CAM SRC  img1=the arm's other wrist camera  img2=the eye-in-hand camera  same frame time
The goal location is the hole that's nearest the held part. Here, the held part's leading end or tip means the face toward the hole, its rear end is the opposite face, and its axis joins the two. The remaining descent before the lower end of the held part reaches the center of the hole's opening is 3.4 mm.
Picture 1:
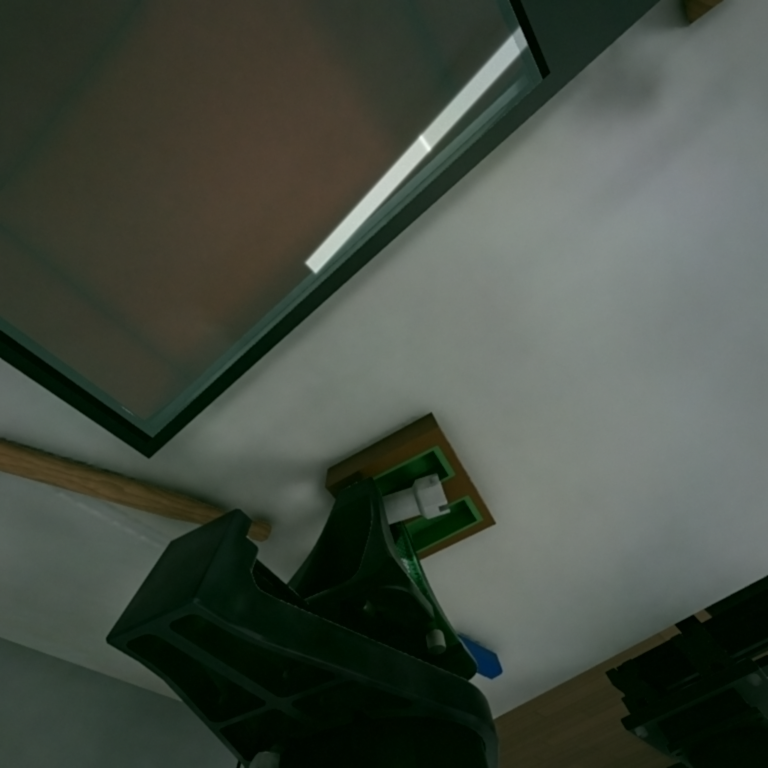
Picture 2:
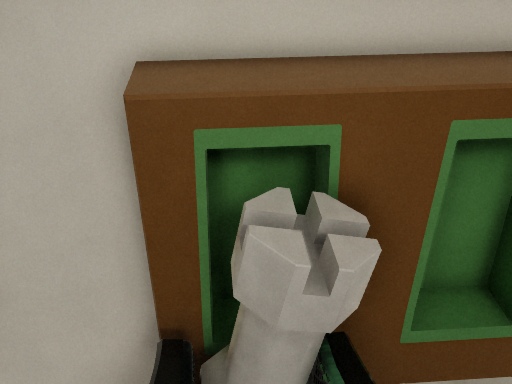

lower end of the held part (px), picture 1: [400, 489]
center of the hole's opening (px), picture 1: [406, 481]
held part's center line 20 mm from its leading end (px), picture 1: [405, 518]
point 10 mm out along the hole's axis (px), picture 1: [409, 493]
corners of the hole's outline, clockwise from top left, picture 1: [362, 486], [432, 449], [449, 476], [382, 511]
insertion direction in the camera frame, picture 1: [-0.08, -0.37, 0.92]
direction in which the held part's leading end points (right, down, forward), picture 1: [-0.09, -0.39, 0.92]
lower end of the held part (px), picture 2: [271, 286]
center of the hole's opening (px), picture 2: [267, 255]
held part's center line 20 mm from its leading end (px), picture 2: [285, 373]
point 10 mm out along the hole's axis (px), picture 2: [272, 291]
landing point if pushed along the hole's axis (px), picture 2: [269, 274]
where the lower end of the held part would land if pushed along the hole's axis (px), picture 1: [399, 485]

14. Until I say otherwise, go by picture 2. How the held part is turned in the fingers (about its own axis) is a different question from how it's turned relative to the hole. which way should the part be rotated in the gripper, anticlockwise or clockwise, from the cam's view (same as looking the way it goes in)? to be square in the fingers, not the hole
anticlockwise

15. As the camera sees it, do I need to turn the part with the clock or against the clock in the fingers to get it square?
against

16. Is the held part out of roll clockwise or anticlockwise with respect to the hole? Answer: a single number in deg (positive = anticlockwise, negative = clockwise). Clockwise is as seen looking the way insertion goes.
-12

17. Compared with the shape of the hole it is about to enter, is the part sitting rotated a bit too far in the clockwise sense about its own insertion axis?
Yes

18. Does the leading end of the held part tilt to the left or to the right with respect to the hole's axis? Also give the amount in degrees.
left, 1°

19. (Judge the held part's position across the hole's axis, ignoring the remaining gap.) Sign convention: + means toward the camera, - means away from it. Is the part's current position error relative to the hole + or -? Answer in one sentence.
The error is -.
